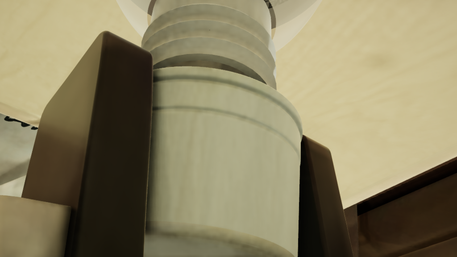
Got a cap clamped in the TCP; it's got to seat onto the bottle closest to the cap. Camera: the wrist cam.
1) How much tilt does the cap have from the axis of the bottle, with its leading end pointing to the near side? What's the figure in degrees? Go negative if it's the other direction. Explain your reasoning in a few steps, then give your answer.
Leading end at (203, 125)
20 mm back along its center line: (189, 244)
If it were straight, that would be at (192, 239)
The difference has a component of 6.0 px to the far side
At about 2.79 px/mm, that's 6.0 / 2.79 = 2.2 mm
Its back end leans asin(2.2 / 20) = 6° that way, so its leading end points to the near side
So: +6
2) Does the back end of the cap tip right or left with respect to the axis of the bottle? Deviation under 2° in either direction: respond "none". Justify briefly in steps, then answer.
Leading end at (203, 125)
20 mm back along its center line: (189, 244)
If it were straight, that would be at (192, 239)
The difference has a component of 3.1 px left
At about 7.06 px/mm, that's 3.1 / 7.06 = 0.4 mm
Its back end leans asin(0.4 / 20) = 1° that way, so its leading end points right
So: none
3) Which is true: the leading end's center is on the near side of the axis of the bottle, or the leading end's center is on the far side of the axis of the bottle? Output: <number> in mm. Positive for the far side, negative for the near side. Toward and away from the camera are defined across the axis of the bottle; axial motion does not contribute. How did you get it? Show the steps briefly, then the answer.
Leading end at (203, 125), bottle at (204, 101)
Gap along the axis ≈ 9.4 mm
Pushed straight on, it lands at (207, 82)
Its miss has a component of 19.7 px to the near side
Scale that way ≈ 3.59 px/mm
Offset = 19.7 / 3.59 = 5.5 mm
So: -5.5
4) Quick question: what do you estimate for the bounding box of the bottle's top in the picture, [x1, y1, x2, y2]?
[136, 53, 271, 140]
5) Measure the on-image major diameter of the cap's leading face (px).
199 px
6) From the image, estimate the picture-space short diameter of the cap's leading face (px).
101 px
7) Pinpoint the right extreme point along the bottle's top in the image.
(271, 108)
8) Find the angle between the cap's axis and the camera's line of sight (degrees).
60°
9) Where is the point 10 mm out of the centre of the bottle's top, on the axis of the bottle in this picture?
(199, 146)
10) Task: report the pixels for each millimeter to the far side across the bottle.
3.4
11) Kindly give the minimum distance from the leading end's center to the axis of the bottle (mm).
5.5 mm
